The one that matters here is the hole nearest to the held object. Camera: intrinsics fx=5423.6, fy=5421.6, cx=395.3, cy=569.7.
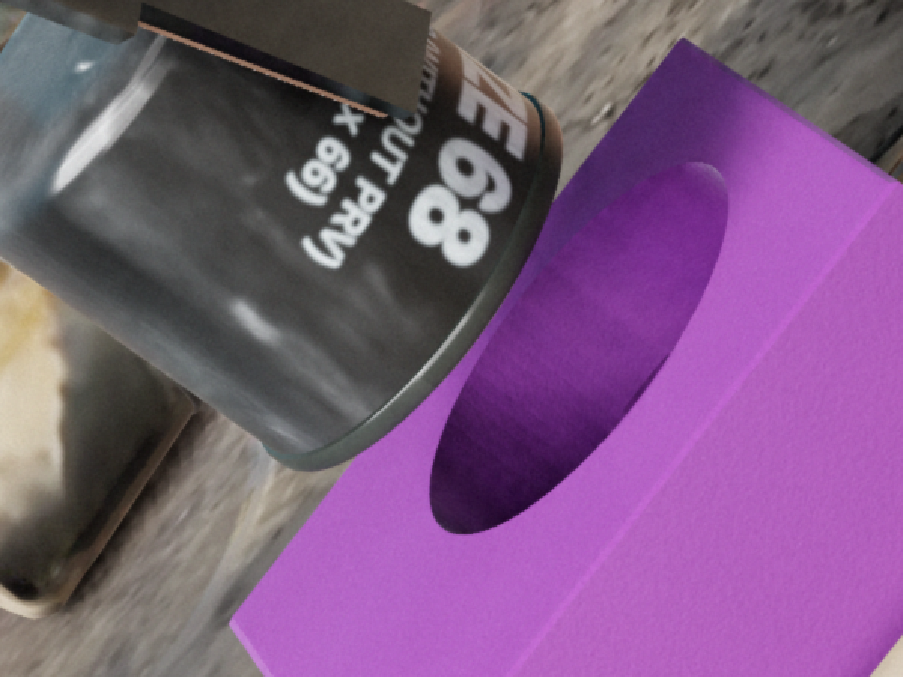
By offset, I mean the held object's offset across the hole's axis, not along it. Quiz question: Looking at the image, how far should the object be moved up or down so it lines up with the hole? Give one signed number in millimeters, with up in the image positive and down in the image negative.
+7.3 mm

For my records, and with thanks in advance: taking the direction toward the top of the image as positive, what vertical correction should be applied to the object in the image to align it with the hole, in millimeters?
+7.3 mm

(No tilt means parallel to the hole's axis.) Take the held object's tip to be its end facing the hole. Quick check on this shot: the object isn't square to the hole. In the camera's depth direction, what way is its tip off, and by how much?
Away from the camera, 2°

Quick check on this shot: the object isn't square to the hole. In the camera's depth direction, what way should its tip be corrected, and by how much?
Toward the camera, 2°

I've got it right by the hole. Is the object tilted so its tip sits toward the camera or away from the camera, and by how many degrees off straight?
Tip away from the camera, 2°

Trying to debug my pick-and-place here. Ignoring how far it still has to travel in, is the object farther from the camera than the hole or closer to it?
Closer

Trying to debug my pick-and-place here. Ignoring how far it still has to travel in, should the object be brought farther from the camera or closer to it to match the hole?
Farther
